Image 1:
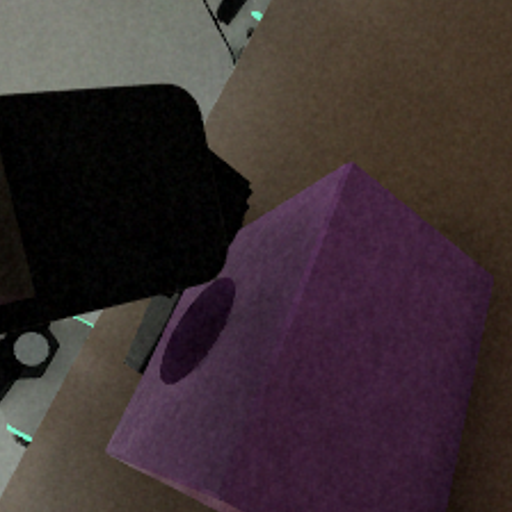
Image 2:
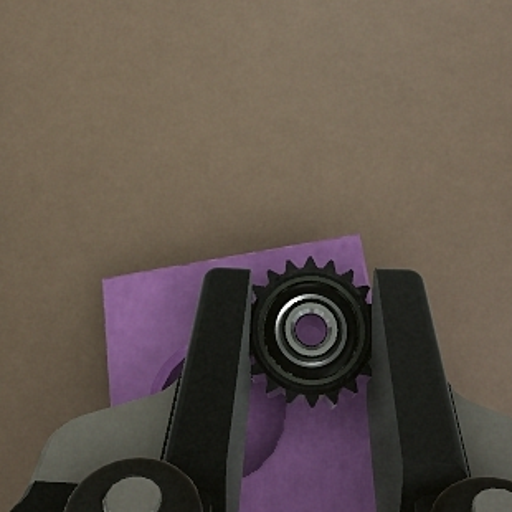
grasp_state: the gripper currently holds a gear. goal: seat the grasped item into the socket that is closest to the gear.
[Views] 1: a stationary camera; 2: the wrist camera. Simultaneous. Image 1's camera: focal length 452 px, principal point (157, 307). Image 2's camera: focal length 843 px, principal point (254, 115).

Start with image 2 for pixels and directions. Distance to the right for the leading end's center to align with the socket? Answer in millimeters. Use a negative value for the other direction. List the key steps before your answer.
Leading end at (309, 340), socket at (216, 407)
Gap along the axis ≈ 10.2 mm
Pushed straight in, it lands at (313, 351)
Its miss has a component of 97.6 px to the right
Scale that way ≈ 6.34 px/mm
Offset = 97.6 / 6.34 = 15.4 mm
Answer: -15.4
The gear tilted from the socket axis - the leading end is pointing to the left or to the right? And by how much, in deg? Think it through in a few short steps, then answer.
Leading end at (309, 340)
10 mm back along its center line: (310, 330)
If it were straight, that would be at (304, 329)
The difference has a component of 6.2 px to the right
At about 7.35 px/mm, that's 6.2 / 7.35 = 0.8 mm
Its rear end leans asin(0.8 / 10) = 5° that way, so its leading end points to the left
Answer: Left, 5°
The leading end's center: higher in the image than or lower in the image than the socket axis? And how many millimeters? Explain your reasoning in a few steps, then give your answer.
Leading end at (309, 340), socket at (216, 407)
Gap along the axis ≈ 10.2 mm
Pushed straight in, it lands at (313, 351)
Its miss has a component of 55.5 px toward the top of the picture
Scale that way ≈ 6.64 px/mm
Offset = 55.5 / 6.64 = 8.4 mm
Answer: Higher, 8.4 mm
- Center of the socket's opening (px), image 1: (195, 329)
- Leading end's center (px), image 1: (207, 241)
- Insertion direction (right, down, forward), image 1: [0.82, 0.52, 0.24]
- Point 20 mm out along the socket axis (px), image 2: (191, 395)
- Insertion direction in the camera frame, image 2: [0.12, 0.40, 0.91]
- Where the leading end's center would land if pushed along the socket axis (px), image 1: (261, 279)
